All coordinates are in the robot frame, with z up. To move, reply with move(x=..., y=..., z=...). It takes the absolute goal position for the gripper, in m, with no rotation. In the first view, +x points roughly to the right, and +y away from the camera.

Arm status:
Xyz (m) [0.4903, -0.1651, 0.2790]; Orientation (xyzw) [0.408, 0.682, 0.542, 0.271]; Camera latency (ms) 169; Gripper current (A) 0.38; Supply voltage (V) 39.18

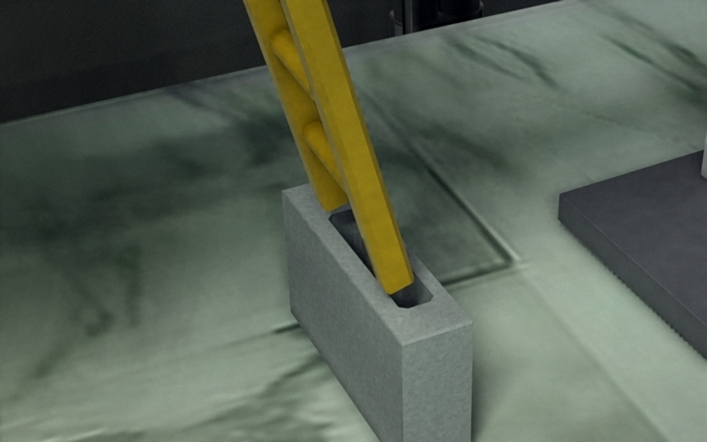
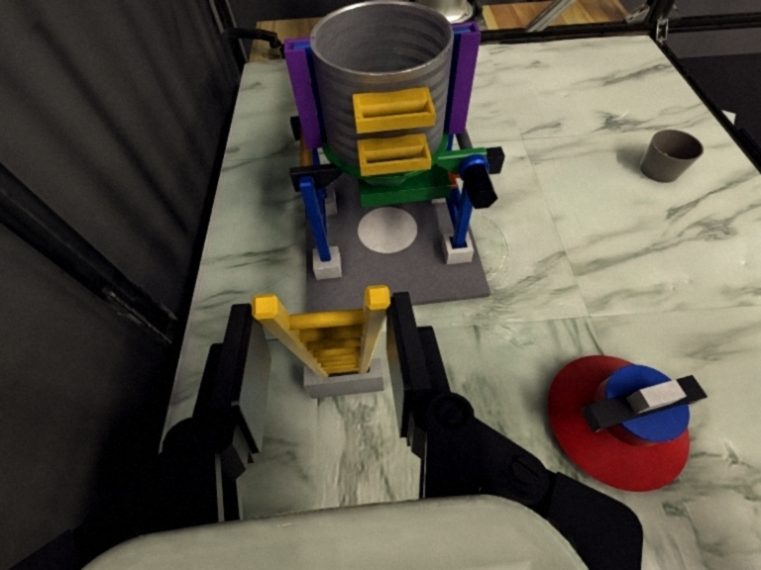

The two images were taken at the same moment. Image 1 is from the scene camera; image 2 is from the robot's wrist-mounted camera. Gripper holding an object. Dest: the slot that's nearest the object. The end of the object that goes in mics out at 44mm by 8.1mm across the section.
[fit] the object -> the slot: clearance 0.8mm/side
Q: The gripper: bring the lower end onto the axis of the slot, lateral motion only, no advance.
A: move(x=0.4938, y=-0.1654, z=0.2790)
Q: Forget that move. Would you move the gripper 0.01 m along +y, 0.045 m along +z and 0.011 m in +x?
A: move(x=0.5013, y=-0.1551, z=0.3240)
